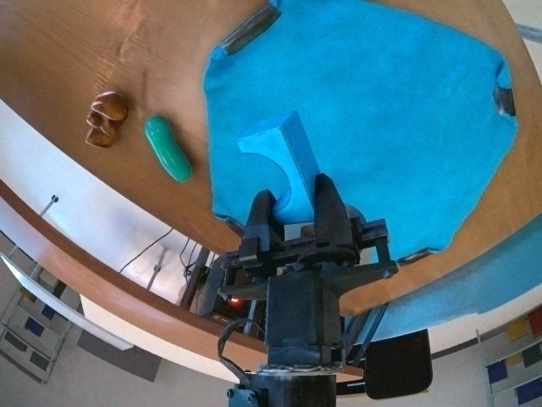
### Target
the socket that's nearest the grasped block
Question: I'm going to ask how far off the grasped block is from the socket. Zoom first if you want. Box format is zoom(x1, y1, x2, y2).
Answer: zoom(220, 80, 420, 280)
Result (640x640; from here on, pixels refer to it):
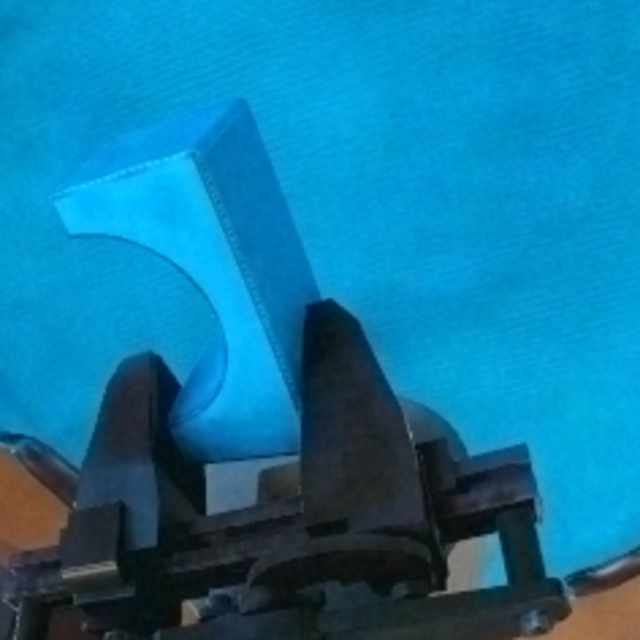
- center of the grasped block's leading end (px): (266, 414)
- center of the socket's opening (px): (314, 503)
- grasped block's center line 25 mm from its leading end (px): (223, 312)
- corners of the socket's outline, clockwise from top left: (258, 470), (374, 441), (379, 542), (249, 568)
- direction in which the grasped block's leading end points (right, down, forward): [0.39, 0.79, 0.47]
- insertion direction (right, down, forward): [0.45, 0.71, 0.54]
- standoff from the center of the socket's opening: 31.5 mm
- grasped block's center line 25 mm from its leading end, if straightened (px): (216, 322)
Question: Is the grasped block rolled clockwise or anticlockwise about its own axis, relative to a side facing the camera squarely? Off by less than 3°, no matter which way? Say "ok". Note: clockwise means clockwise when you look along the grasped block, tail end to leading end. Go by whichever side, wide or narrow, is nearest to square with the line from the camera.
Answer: clockwise
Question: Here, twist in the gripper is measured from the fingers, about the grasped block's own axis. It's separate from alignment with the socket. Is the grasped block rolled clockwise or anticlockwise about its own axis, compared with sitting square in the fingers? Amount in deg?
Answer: 11° clockwise
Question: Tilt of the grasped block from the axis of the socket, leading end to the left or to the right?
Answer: left
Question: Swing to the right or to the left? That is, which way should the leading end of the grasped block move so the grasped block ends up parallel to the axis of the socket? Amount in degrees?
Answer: 5° right
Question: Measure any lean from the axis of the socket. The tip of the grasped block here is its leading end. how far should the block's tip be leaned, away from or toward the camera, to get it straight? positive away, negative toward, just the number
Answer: +6°
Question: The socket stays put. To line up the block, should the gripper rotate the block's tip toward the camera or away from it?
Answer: Rotate the tip 6° away from the camera.
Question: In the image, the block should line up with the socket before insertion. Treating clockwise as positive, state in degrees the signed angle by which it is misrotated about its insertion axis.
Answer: +9°
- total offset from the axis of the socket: 2.1 mm
